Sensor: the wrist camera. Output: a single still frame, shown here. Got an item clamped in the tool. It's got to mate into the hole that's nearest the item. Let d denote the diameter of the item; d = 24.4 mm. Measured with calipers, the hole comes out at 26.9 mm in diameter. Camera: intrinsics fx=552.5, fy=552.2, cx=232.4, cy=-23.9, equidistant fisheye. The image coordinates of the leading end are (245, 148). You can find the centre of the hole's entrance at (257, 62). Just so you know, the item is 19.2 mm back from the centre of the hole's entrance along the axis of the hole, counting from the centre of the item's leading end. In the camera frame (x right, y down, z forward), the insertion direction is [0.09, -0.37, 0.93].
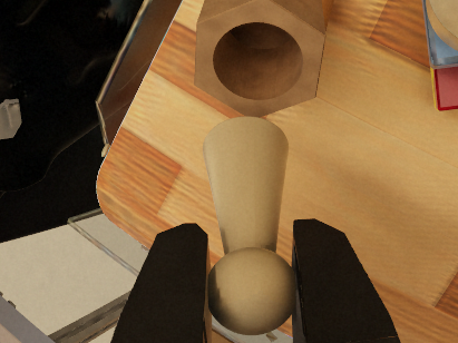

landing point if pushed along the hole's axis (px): (250, 110)
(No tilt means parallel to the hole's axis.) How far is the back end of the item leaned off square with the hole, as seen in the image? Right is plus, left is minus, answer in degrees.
6.0°
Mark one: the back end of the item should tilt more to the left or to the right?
left
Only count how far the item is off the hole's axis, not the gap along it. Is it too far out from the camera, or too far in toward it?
Too far out from the camera, 17.6 mm.
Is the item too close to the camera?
No.
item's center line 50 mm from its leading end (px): (251, 294)
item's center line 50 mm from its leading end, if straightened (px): (227, 290)
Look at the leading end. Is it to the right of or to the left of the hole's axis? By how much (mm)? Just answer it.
left, 0.7 mm
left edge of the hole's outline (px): (212, 57)
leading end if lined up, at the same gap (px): (253, 98)
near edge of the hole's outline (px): (262, 22)
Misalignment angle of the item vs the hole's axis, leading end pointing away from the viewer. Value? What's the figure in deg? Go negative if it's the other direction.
-0.9
